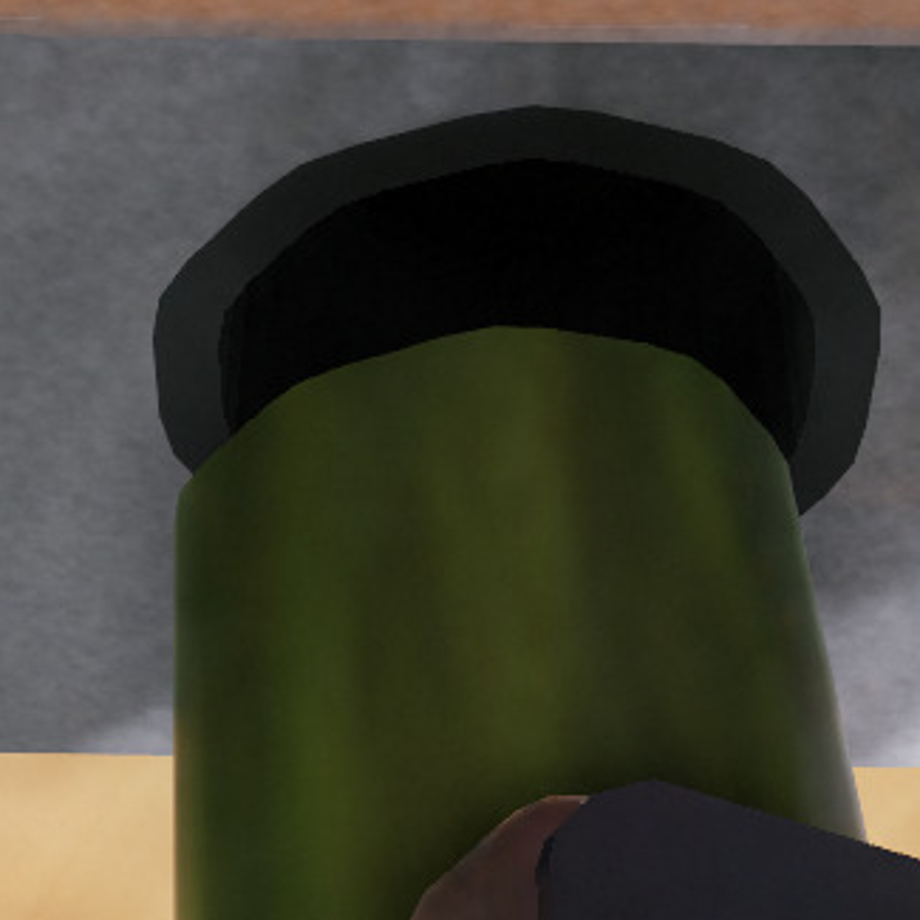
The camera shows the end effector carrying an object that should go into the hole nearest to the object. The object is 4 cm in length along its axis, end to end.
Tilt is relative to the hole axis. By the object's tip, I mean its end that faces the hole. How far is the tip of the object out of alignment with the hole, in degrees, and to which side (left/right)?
5 degrees, left
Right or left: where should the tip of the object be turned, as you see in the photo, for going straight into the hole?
right
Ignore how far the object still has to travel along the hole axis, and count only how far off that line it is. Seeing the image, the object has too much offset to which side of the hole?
The left
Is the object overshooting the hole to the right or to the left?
left
